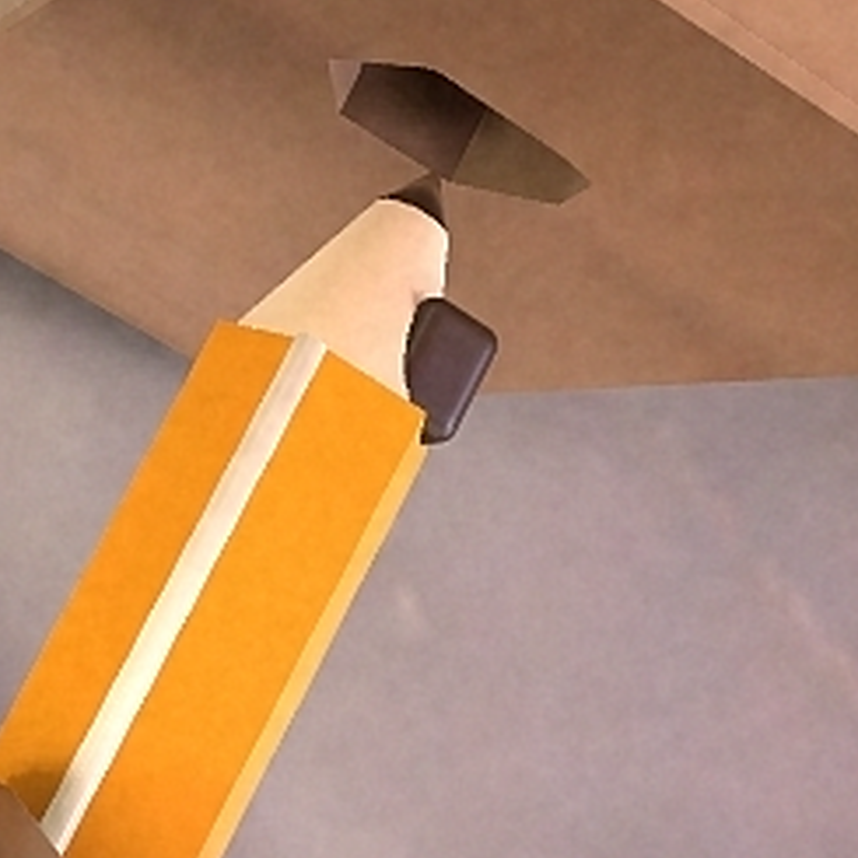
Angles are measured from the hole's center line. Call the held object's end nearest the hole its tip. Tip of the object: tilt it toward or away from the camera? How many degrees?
Toward, 4°
